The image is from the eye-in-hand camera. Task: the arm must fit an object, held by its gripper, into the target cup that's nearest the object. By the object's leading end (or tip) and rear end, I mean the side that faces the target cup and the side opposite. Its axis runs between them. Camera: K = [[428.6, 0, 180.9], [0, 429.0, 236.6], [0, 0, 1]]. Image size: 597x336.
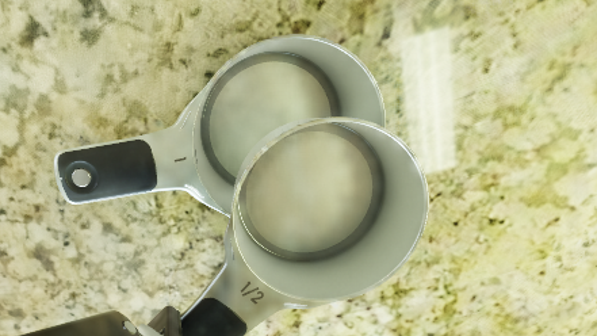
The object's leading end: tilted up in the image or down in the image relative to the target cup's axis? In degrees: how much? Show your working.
Leading end at [308, 194]
30 mm back along its center line: [325, 214]
If it were straight, that would be at [328, 217]
The difference has a component of 3.0 px up in the image
At about 2.48 px/mm, that's 3.0 / 2.48 = 1.2 mm
Its rear end leans asin(1.2 / 30) = 2° that way, so its leading end points down in the image
Answer: 2 degrees down
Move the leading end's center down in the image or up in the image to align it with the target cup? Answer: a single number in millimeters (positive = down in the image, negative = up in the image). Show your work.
Leading end at [308, 194], target cup at [287, 141]
Gap along the axis ≈ 8.0 mm
Pushed straight in, it lands at [303, 189]
Its miss has a component of 47.9 px down in the image
Scale that way ≈ 2.18 px/mm
Offset = 47.9 / 2.18 = 22.0 mm
Answer: -22.0
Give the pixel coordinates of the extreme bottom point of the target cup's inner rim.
[279, 229]
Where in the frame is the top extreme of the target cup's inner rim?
[297, 37]
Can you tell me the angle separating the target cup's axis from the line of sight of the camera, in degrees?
16
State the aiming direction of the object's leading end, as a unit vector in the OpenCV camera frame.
[0.06, -0.34, 0.94]
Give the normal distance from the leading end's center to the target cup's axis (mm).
24.0
